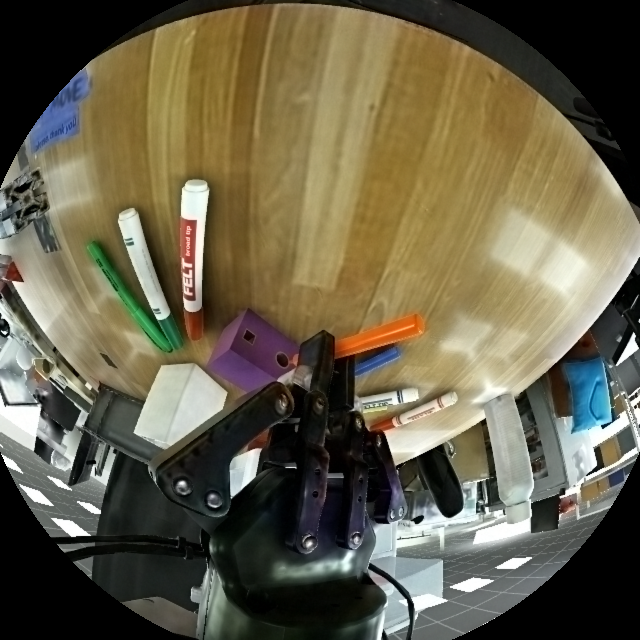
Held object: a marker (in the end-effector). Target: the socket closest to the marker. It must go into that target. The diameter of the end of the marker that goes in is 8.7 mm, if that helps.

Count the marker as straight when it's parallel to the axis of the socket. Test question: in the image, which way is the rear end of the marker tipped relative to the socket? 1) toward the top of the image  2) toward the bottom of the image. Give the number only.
2
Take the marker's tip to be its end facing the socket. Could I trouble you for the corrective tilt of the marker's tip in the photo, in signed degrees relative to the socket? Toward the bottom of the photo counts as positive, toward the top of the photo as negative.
+6.1°
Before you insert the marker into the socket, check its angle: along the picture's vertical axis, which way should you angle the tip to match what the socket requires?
Down
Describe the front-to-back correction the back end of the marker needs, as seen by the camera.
Leaning away from the camera
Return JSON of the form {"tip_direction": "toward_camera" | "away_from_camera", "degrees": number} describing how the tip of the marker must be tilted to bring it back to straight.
{"tip_direction": "toward_camera", "degrees": 12.7}
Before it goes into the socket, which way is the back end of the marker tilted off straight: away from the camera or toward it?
The back end is tilted 12.7° toward the camera.
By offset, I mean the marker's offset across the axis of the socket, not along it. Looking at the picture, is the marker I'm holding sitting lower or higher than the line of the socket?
lower
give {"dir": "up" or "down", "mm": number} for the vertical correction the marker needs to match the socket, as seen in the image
{"dir": "up", "mm": 4}
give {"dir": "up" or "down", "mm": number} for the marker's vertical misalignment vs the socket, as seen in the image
{"dir": "down", "mm": 4}
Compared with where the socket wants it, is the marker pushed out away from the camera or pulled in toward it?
Pulled in
